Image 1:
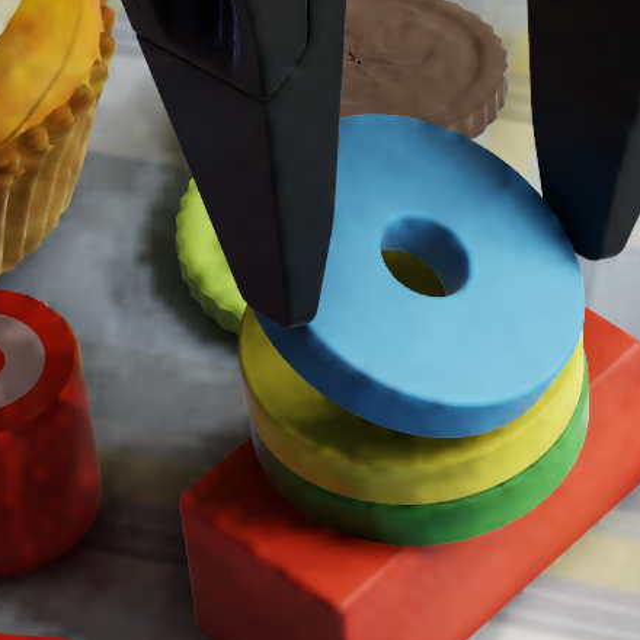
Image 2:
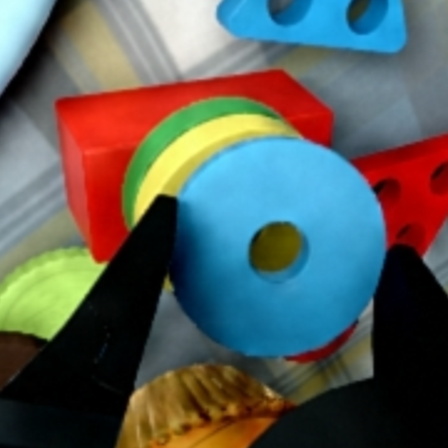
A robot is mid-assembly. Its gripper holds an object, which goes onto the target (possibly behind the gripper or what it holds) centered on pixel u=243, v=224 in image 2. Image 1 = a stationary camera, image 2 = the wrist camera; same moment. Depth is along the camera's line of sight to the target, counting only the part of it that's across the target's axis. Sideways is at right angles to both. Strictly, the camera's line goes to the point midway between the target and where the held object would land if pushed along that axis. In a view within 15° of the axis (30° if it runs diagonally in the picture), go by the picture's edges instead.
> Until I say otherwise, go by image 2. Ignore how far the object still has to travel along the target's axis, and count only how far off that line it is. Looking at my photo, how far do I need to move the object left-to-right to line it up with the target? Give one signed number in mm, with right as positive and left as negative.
-2.3 mm
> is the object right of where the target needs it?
yes
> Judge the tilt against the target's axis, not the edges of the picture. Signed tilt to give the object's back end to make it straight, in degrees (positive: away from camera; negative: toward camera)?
+26°
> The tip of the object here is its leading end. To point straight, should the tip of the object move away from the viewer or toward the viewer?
toward
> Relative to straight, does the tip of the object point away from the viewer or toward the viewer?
away
